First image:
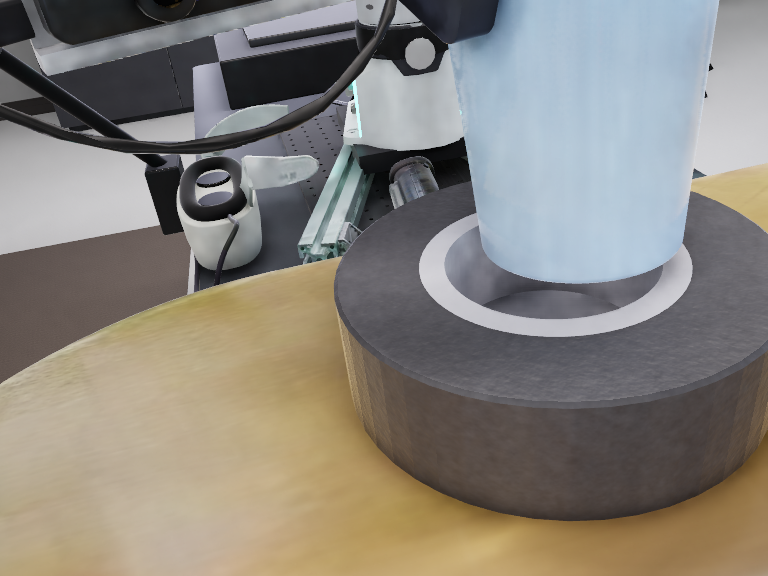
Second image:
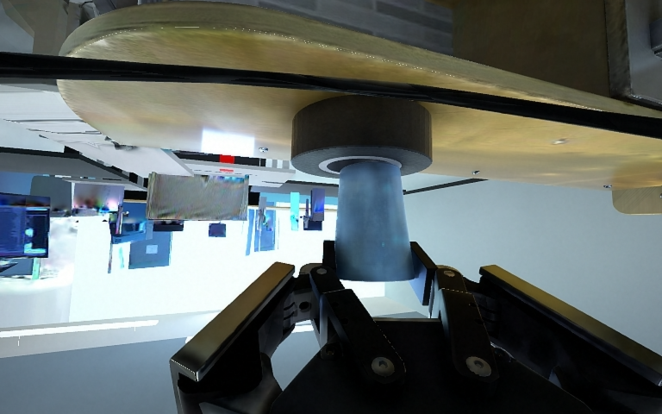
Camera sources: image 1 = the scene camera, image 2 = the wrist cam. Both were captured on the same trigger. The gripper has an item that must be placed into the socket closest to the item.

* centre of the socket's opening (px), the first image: (550, 258)
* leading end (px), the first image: (578, 240)
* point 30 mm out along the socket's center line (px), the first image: (551, 110)
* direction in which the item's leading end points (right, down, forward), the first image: [0.13, 0.88, 0.46]
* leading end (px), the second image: (369, 170)
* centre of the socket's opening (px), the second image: (359, 167)
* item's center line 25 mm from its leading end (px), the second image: (370, 209)
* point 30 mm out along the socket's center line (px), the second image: (358, 214)
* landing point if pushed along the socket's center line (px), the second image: (369, 167)
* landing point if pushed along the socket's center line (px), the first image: (578, 249)
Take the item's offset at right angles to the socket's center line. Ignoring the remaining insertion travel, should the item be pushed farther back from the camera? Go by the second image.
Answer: No.
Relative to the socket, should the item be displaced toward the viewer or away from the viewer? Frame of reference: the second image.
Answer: Toward the viewer
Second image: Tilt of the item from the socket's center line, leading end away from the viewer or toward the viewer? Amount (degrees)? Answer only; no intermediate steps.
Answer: 4.3° away
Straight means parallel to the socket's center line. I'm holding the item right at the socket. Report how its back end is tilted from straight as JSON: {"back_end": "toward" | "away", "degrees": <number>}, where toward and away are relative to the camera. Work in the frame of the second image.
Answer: {"back_end": "toward", "degrees": 4.3}
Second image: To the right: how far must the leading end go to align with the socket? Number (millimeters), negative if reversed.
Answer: -6
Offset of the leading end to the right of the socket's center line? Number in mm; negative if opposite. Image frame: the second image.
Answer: 6
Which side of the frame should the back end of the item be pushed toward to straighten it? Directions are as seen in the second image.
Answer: Left
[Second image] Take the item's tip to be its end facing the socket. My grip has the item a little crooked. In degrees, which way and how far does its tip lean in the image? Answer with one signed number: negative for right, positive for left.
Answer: 1.9°
